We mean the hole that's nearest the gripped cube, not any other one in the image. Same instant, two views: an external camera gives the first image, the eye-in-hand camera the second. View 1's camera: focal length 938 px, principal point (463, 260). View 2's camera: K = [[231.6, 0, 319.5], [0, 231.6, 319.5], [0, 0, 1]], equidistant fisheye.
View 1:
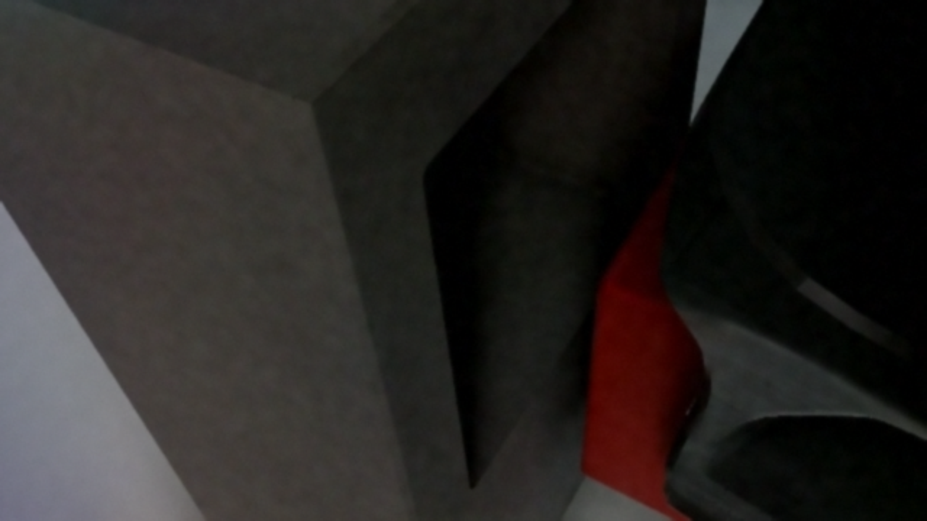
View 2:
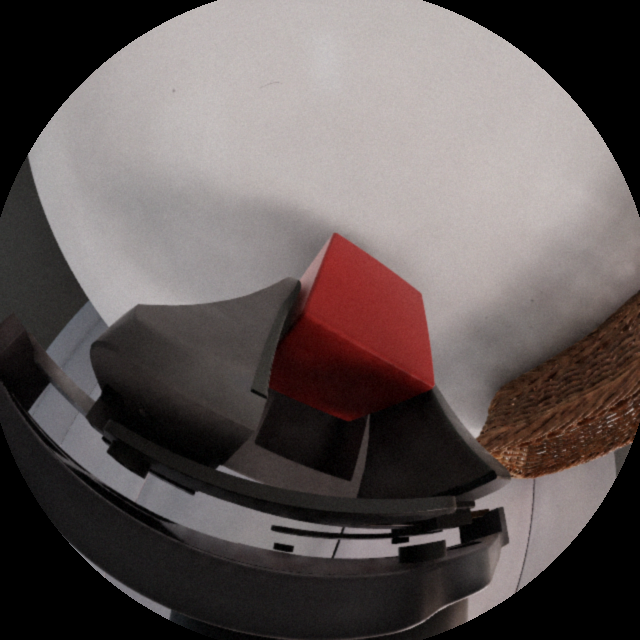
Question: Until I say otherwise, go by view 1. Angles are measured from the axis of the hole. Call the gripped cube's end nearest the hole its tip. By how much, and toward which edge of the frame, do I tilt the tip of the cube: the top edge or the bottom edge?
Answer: 1.6° toward the bottom edge
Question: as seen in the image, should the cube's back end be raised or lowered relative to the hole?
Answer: it should be raised.
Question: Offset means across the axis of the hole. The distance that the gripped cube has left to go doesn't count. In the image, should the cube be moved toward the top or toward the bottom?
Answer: Top
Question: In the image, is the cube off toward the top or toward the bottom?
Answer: Bottom
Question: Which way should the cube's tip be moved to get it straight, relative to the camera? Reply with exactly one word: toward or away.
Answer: away
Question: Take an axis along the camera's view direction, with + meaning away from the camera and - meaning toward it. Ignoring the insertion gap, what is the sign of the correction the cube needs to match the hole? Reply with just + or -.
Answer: -
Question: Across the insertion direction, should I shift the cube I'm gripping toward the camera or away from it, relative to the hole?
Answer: I should shift it toward the camera.
